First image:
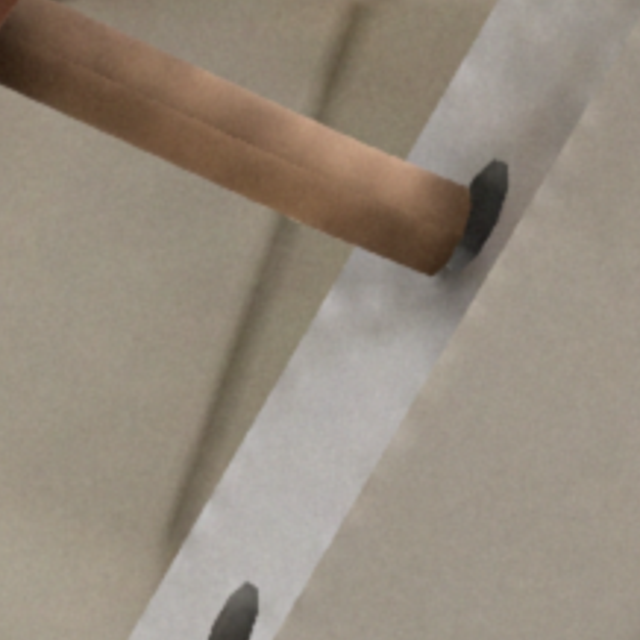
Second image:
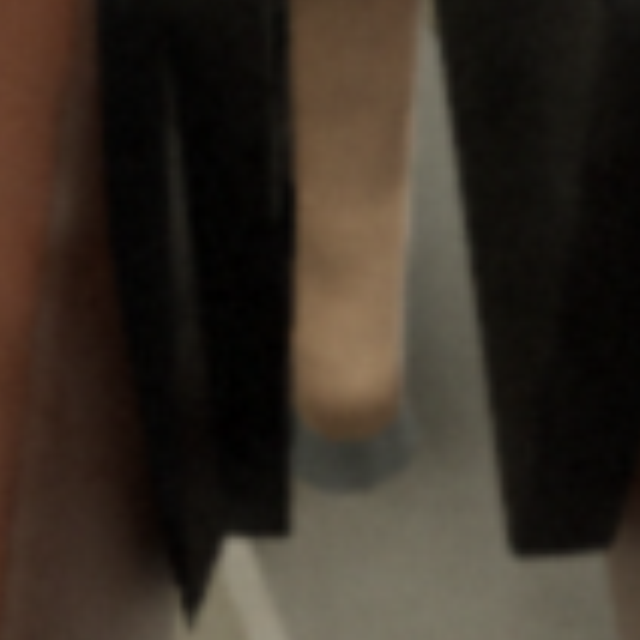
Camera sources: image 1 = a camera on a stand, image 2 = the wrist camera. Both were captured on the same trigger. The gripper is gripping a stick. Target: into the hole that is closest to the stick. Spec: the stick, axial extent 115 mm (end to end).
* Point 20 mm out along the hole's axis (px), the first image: (241, 108)
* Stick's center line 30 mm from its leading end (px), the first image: (88, 74)
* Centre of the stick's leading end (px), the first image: (447, 232)
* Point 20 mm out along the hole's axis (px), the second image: (343, 248)
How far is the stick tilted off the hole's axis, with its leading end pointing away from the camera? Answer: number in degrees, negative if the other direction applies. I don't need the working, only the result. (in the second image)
-1
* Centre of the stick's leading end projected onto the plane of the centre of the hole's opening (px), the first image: (459, 237)
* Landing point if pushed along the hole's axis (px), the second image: (348, 404)
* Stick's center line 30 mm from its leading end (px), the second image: (349, 69)
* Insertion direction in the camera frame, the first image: [0.87, 0.38, 0.30]
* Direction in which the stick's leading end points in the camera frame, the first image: [0.88, 0.38, 0.28]
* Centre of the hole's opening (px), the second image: (348, 435)
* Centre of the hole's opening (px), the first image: (476, 214)
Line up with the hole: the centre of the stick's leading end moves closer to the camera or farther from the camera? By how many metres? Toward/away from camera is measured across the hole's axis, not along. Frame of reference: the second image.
Closer, 0.0026 m
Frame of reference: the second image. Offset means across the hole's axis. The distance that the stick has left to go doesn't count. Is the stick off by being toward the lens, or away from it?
Away from the lens, 2.6 mm.
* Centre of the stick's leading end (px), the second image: (348, 396)
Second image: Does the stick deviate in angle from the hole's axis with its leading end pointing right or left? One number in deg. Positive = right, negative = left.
-1
